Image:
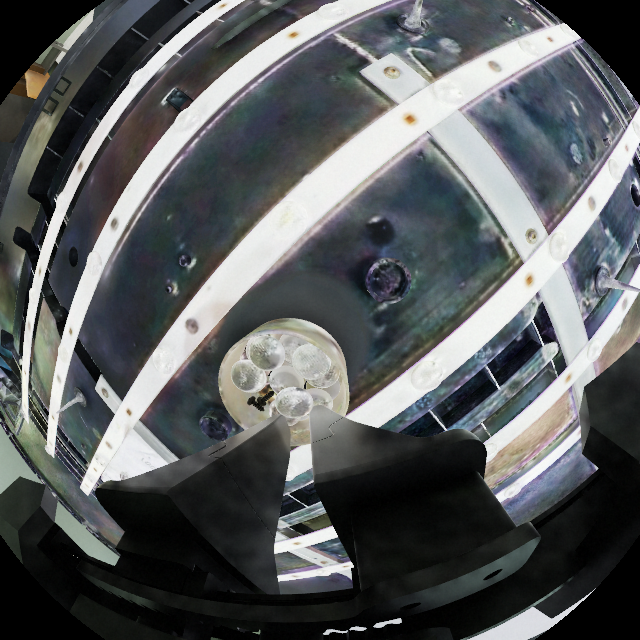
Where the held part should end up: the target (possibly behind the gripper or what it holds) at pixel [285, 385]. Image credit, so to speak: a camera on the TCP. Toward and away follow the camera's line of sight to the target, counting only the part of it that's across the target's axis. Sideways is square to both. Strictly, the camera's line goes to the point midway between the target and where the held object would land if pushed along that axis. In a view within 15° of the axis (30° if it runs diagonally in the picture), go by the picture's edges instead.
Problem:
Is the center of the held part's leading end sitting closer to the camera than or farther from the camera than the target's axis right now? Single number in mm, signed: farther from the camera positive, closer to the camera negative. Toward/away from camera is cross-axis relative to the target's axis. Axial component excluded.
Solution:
+1.4
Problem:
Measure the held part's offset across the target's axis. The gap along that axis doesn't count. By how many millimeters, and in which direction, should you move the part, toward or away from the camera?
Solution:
1.4 mm toward the camera
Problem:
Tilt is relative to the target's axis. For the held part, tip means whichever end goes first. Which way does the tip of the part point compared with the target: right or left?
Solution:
Left
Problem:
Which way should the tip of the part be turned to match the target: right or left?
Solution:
Right
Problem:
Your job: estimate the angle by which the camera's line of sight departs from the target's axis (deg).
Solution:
32°
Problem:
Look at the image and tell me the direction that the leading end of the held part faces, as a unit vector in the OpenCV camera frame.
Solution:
[-0.07, -0.37, 0.93]
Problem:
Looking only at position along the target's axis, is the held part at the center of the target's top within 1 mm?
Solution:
no
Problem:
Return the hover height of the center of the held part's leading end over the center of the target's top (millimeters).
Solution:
6.9 mm
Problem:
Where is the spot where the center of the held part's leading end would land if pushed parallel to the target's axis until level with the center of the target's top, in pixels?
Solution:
[296, 393]
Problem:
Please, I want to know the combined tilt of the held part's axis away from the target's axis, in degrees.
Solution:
11°
